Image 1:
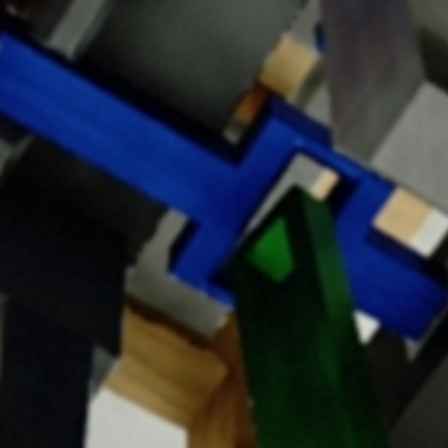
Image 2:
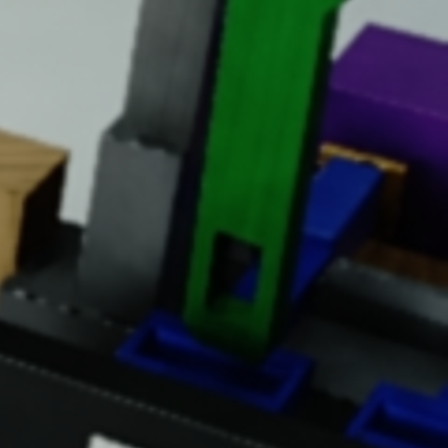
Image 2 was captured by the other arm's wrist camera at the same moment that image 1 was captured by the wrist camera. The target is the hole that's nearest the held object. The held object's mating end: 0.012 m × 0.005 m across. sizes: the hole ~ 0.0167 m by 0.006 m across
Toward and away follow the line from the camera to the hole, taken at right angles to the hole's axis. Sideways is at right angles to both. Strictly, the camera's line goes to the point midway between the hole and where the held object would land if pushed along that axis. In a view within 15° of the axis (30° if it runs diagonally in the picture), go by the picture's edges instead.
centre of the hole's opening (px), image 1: (281, 232)
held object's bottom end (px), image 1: (274, 216)
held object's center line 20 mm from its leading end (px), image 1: (294, 314)
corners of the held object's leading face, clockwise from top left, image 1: (292, 175), (315, 191), (256, 257), (233, 242)
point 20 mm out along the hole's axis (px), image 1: (286, 320)
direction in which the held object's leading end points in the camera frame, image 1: [-0.18, -0.65, 0.74]
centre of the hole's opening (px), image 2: (212, 361)
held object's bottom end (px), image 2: (229, 352)
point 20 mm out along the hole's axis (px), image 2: (237, 231)
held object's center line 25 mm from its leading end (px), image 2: (254, 197)
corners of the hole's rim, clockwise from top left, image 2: (156, 327), (289, 370), (270, 395), (136, 351)
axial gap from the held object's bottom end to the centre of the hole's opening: 0.9 mm
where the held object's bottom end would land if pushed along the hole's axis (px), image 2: (228, 358)
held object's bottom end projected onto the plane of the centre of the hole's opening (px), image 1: (274, 213)

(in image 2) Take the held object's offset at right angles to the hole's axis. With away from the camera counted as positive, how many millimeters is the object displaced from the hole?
1.5 mm

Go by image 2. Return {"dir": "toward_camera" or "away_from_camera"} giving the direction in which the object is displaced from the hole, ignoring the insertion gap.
{"dir": "away_from_camera"}

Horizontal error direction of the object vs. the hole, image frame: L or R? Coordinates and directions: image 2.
R

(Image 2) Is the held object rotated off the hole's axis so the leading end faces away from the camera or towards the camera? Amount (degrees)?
5 deg away

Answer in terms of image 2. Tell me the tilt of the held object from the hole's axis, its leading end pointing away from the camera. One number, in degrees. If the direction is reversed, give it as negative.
5

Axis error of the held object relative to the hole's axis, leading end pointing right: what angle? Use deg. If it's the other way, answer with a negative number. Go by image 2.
2

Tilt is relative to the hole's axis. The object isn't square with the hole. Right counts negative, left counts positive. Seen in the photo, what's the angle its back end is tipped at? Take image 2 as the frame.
2°

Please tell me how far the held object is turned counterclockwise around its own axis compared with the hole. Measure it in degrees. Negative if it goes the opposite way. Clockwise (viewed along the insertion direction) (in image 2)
-7

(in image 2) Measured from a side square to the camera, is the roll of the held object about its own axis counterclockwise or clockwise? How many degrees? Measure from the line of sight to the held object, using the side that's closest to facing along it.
23 deg clockwise

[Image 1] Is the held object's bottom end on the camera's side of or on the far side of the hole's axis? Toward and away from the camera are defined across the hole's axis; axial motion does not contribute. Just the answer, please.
camera's side

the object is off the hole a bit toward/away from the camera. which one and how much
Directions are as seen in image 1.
toward, 2.3 mm
